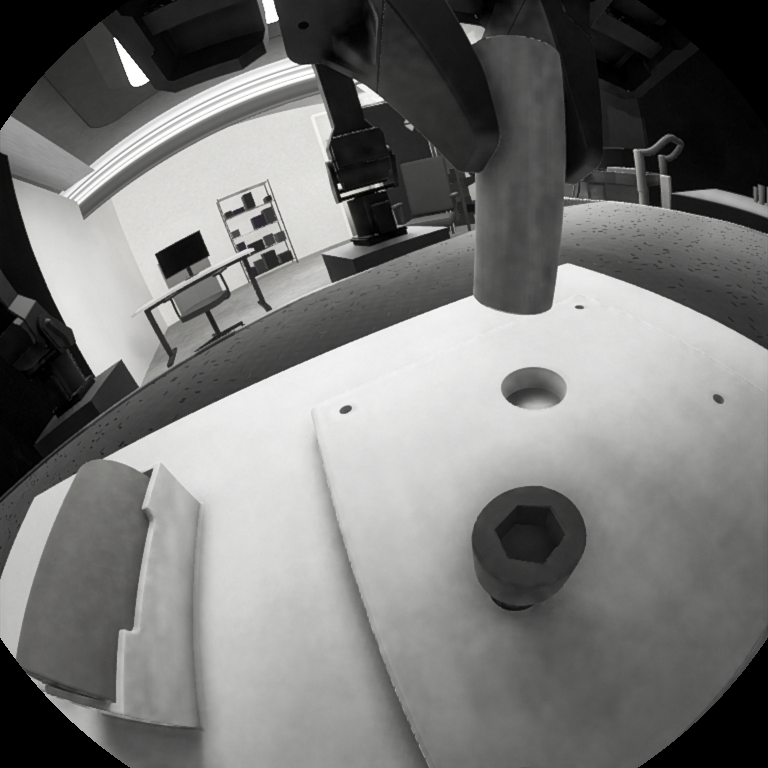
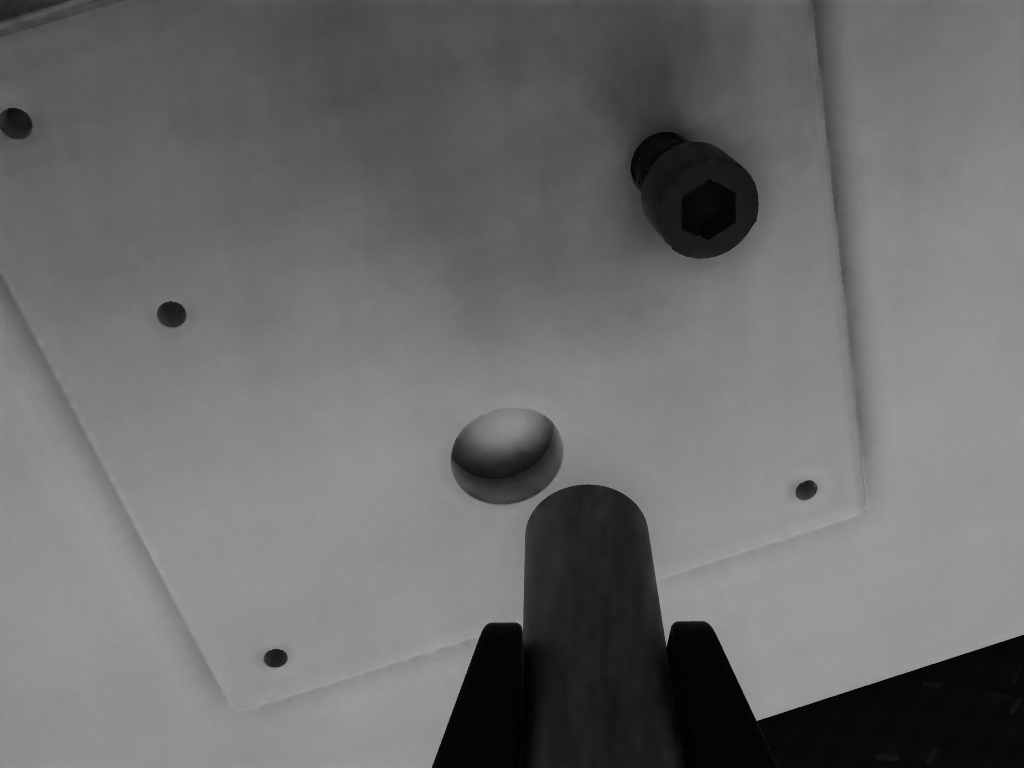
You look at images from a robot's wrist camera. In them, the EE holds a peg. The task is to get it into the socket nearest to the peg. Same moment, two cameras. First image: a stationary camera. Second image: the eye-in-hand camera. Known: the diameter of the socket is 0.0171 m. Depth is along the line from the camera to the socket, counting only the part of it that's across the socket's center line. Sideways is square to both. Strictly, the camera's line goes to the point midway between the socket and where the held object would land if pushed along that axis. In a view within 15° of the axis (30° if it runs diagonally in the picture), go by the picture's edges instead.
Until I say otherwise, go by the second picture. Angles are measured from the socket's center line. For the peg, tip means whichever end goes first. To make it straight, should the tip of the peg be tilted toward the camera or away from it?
The tip should be tilted 4.9° toward the camera.
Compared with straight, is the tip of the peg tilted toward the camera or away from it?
The tip is tilted 4.9° away from the camera.
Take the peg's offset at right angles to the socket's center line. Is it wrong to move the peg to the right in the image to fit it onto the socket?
Yes
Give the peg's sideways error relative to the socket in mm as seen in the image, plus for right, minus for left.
+7 mm
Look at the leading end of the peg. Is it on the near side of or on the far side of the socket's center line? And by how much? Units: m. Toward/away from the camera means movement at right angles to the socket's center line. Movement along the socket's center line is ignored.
0.001 m to the near side
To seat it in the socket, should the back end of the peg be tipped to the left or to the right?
right
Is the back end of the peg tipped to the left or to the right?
left
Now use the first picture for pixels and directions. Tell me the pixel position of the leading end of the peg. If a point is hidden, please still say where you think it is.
(512, 300)
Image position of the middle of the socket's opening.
(534, 386)
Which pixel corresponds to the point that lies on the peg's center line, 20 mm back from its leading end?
(519, 198)
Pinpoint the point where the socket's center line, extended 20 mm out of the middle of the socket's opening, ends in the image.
(533, 314)
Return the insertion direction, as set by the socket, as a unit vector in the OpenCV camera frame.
[0.27, 0.79, 0.55]
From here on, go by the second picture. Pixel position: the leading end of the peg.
(586, 535)
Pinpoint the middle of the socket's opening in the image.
(507, 456)
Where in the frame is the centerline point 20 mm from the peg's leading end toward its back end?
(593, 633)
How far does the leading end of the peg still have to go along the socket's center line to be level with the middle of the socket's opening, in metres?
0.026 m
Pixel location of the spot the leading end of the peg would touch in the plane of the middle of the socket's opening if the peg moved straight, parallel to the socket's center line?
(547, 436)
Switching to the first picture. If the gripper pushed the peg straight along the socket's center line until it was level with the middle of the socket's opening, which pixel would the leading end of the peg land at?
(517, 399)
